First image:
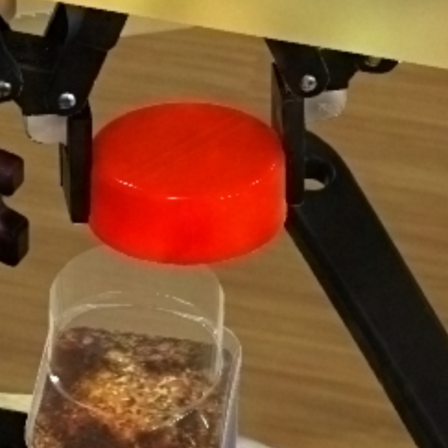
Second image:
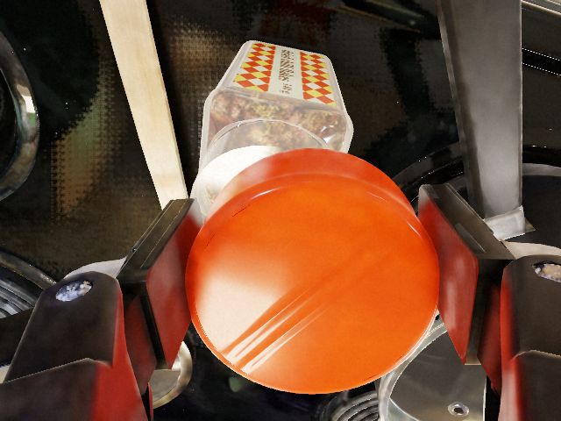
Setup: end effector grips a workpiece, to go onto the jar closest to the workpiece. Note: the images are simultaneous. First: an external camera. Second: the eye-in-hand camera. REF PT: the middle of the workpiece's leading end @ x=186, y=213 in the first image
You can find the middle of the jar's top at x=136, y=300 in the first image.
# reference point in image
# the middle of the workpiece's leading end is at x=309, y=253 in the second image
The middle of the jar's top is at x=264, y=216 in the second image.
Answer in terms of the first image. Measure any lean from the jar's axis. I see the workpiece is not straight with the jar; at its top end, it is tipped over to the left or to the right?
It is tipped to the left.
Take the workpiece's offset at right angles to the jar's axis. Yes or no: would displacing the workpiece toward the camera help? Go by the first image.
Yes
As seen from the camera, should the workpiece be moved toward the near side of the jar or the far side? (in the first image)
near
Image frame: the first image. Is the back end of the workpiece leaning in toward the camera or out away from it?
away
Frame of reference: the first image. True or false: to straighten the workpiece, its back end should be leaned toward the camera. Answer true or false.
true
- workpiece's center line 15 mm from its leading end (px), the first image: x=186, y=168
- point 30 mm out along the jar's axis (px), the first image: x=139, y=223
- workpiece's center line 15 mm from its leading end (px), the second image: x=310, y=283
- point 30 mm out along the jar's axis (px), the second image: x=258, y=277
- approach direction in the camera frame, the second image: [0.03, -0.54, 0.84]
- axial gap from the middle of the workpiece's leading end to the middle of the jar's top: 27.8 mm
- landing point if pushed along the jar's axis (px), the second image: x=306, y=199
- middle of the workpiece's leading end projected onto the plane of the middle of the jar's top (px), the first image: x=183, y=284
